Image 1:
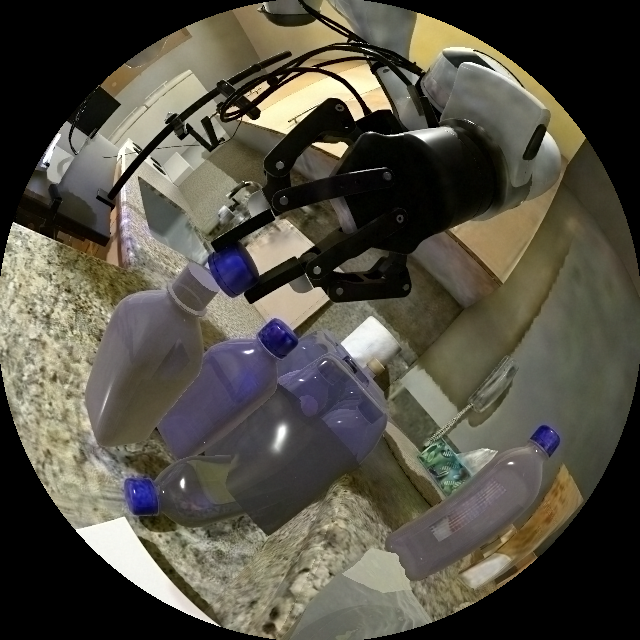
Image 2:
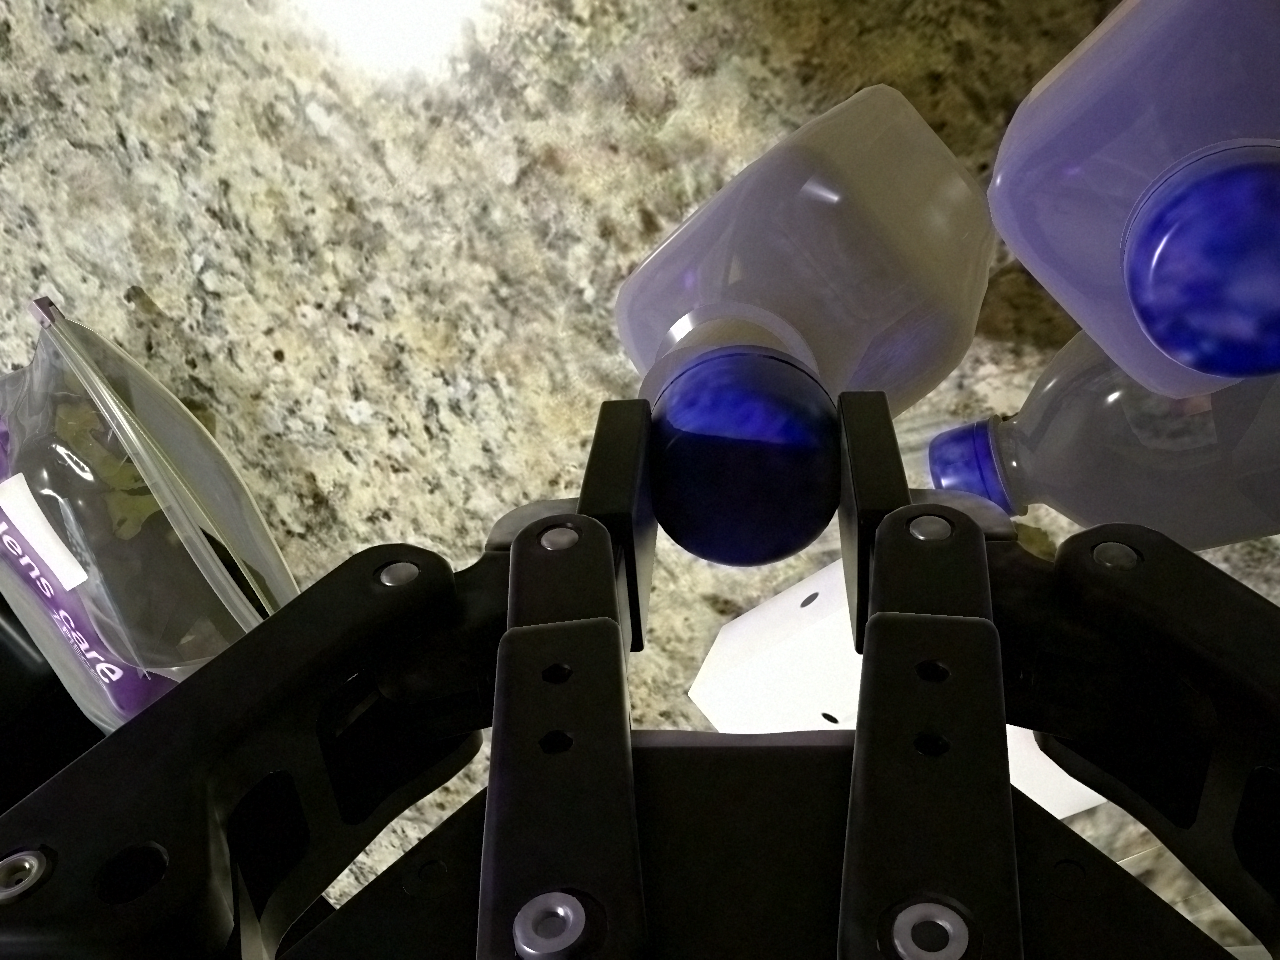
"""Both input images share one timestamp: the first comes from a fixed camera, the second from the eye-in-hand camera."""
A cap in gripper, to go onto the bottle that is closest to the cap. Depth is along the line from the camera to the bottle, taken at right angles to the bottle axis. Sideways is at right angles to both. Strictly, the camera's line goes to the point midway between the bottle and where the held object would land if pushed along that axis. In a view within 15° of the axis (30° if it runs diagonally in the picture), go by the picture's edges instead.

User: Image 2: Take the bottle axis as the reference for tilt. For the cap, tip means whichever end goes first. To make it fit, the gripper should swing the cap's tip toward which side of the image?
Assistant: Right

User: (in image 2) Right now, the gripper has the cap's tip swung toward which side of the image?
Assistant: Left

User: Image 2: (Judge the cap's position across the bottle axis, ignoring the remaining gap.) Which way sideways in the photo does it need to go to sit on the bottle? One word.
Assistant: left

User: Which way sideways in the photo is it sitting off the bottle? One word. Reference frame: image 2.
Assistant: right

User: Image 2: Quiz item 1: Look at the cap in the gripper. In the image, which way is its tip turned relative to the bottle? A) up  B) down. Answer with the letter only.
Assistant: A

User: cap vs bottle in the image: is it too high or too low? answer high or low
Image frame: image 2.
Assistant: high
